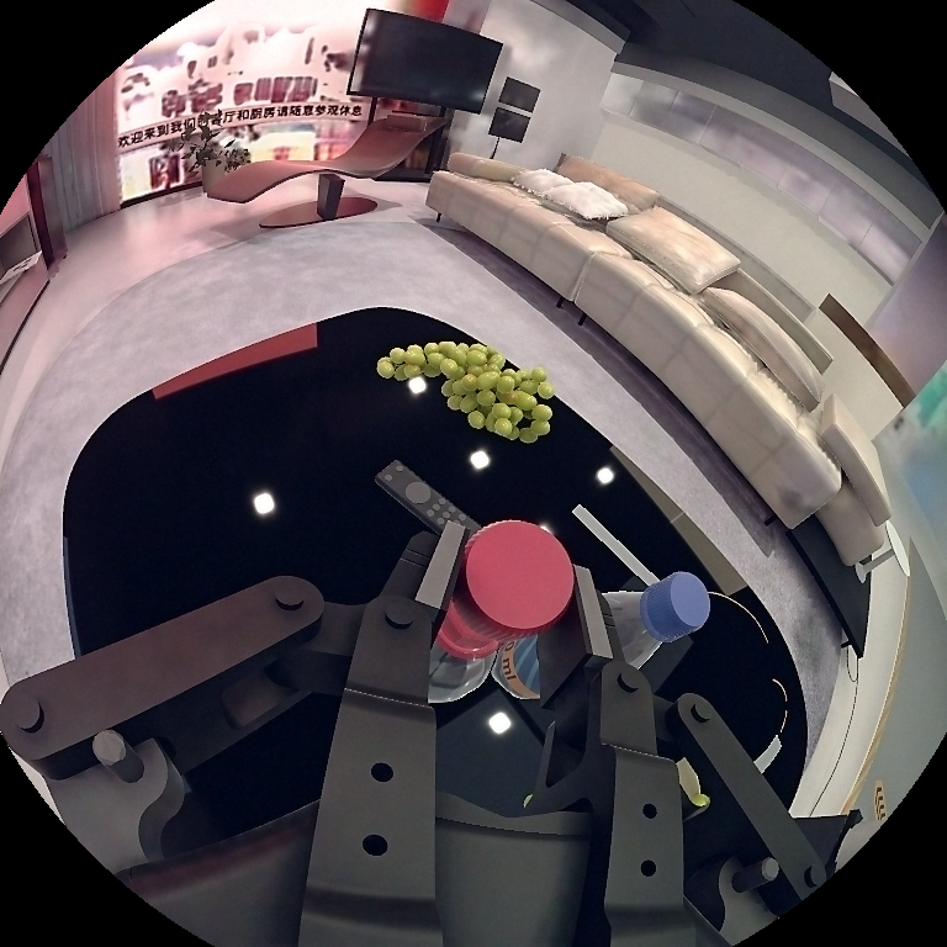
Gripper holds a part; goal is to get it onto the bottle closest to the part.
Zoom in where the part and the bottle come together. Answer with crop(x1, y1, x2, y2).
crop(400, 490, 570, 660)
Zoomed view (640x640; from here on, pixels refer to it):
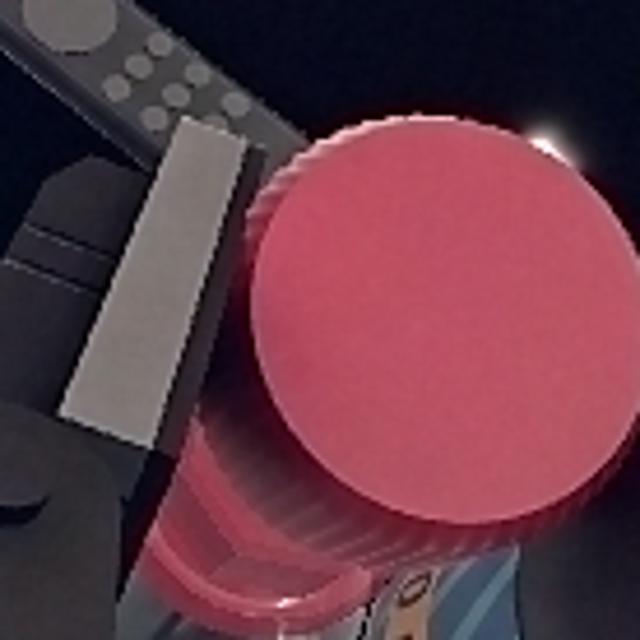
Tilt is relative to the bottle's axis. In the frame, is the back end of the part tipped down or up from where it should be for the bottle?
down
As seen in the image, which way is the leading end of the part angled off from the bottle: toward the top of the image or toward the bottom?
top
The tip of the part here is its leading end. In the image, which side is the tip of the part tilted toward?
Right
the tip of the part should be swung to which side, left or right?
left
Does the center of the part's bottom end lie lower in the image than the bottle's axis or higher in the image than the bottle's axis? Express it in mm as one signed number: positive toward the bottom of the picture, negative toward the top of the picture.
1.5
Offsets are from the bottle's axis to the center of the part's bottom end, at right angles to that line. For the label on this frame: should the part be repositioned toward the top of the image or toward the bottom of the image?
Top
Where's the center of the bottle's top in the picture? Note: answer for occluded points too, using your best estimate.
(308, 444)
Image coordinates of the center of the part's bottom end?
(394, 370)
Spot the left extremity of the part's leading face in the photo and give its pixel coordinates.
(189, 357)
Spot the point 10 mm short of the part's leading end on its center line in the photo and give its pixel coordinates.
(433, 336)
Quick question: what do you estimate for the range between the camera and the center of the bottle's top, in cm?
13.0 cm
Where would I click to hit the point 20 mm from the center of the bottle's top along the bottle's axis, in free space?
(377, 378)
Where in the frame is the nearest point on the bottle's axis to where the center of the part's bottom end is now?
(404, 352)
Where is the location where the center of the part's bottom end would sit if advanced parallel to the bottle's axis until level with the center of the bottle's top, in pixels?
(300, 458)
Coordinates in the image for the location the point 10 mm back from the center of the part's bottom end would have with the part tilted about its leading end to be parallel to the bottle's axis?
(441, 324)
